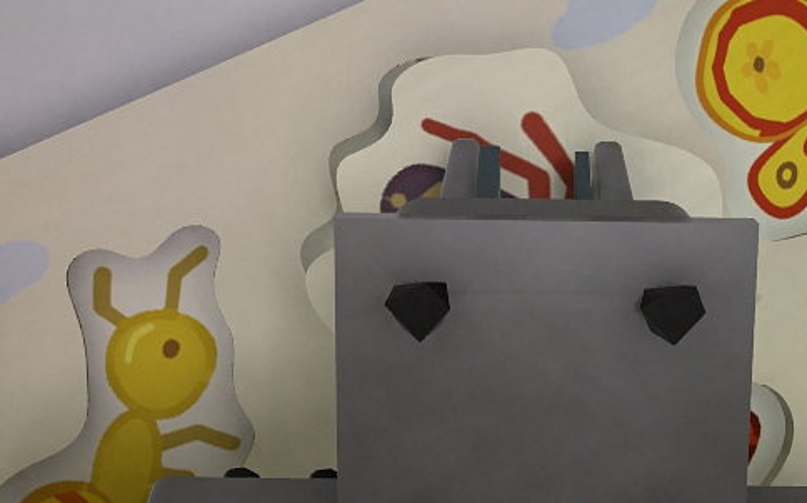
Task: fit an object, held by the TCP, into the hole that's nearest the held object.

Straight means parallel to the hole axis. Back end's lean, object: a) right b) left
b

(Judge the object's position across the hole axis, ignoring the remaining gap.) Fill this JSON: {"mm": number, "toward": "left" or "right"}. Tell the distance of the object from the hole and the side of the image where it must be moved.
{"mm": 2.5, "toward": "right"}

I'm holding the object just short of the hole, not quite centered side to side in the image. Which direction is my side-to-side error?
Leftward.

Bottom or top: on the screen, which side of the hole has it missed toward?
bottom

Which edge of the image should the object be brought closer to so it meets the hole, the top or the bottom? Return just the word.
top

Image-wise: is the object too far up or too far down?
Too far down
